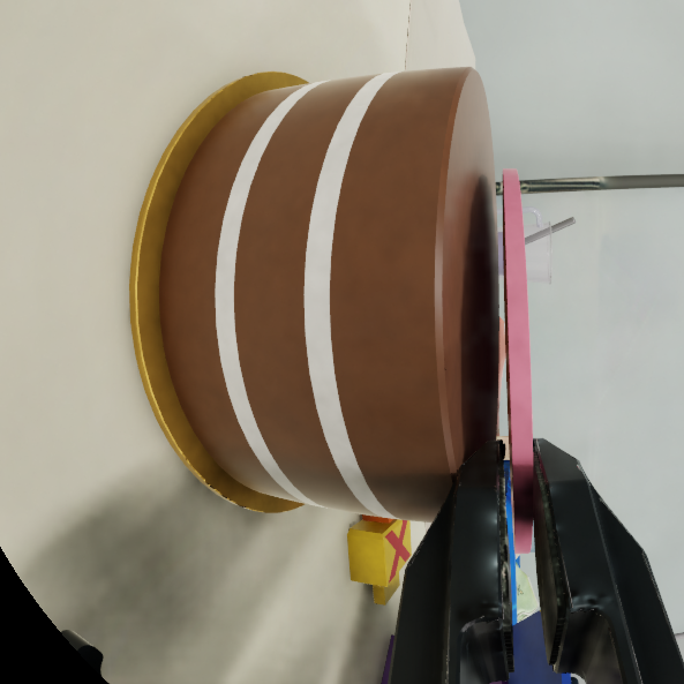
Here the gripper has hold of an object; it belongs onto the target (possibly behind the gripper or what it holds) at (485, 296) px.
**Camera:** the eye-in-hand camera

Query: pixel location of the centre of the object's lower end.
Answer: (506, 361)
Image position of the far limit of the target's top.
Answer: (499, 307)
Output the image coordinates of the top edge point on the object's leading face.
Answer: (502, 181)
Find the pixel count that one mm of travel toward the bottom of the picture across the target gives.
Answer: 3.1
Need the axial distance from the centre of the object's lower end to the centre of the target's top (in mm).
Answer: 6.4 mm
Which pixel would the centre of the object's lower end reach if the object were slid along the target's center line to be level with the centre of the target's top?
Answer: (487, 361)
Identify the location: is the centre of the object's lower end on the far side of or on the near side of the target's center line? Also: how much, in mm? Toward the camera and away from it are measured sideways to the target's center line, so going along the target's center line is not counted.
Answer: Can't tell exactly from this view: probably between 4.0 mm to the near side and 9.0 mm to the far side. I'd look again from closer, or from another side.
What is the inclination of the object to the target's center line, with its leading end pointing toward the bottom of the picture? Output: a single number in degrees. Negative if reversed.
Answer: +1
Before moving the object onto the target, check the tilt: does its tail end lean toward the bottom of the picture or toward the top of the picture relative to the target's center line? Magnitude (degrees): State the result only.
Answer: up, 1 degree
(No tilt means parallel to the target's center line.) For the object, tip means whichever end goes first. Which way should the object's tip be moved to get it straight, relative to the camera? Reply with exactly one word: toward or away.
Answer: away
